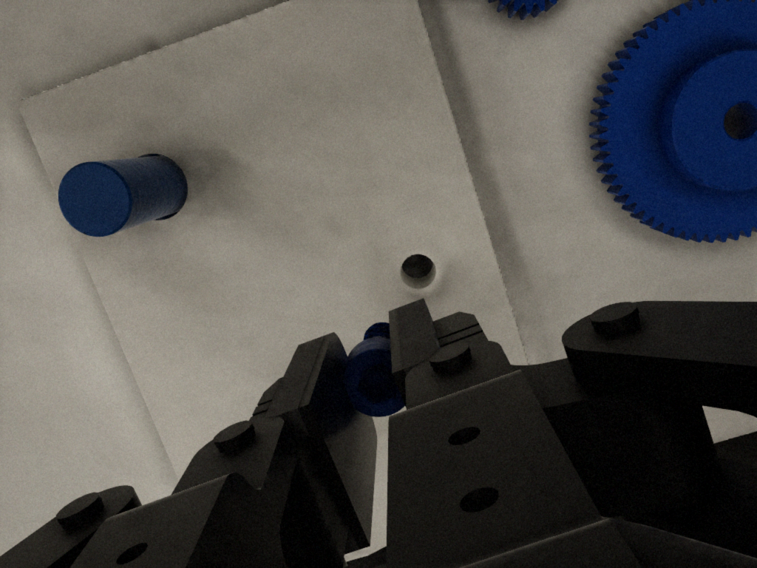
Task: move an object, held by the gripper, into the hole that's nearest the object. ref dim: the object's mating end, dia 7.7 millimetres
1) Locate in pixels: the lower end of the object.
(382, 339)

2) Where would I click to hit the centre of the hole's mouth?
(418, 271)

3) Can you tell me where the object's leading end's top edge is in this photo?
(382, 320)

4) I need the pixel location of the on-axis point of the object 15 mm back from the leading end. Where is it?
(380, 362)

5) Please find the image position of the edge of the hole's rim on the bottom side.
(417, 288)

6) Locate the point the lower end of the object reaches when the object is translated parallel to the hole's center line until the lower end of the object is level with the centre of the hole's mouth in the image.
(386, 294)

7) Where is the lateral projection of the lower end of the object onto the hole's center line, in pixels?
(422, 311)

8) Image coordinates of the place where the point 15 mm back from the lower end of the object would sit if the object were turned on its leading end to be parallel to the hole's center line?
(380, 363)

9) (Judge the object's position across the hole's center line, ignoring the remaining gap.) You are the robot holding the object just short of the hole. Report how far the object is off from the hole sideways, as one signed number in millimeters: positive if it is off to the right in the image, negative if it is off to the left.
-8.2 mm

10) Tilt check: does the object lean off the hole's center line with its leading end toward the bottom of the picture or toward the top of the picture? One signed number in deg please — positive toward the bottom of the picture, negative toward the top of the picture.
1

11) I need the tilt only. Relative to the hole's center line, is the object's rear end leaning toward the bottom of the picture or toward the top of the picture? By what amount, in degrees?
1 degree up

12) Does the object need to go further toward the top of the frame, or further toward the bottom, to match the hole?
Further toward the top

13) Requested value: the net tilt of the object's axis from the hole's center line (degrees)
1

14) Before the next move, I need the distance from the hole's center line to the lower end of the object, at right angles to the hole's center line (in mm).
10.2
